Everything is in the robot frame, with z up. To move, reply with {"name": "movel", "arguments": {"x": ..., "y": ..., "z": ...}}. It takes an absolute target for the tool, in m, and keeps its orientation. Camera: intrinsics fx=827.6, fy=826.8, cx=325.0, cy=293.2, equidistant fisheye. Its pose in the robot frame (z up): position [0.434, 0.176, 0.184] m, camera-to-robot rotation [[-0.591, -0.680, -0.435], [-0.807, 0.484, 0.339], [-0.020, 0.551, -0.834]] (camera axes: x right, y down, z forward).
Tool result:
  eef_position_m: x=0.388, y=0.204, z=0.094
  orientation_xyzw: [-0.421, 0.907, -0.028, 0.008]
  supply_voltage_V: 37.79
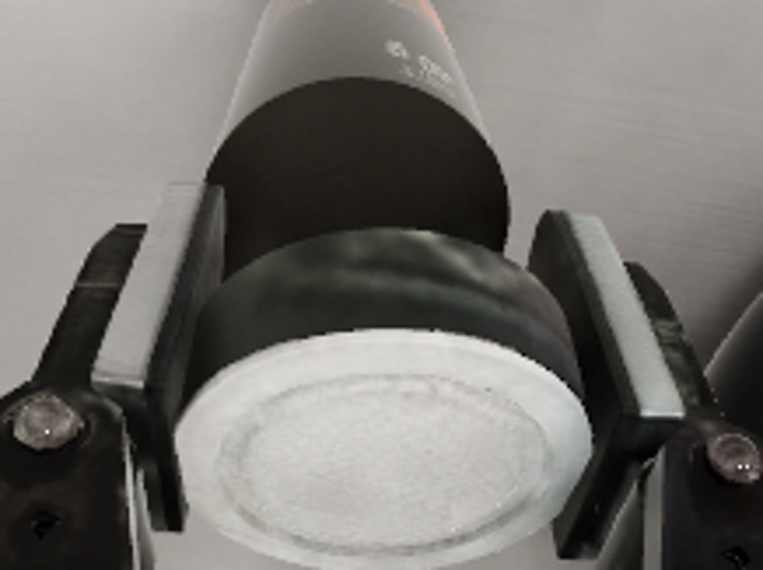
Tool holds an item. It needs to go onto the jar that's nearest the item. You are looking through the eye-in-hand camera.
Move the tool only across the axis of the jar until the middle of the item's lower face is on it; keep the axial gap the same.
{"name": "movel", "arguments": {"x": 0.392, "y": 0.204, "z": 0.094}}

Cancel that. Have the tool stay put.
{"name": "movel", "arguments": {"x": 0.388, "y": 0.204, "z": 0.094}}

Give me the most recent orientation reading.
[-0.421, 0.907, -0.028, 0.008]
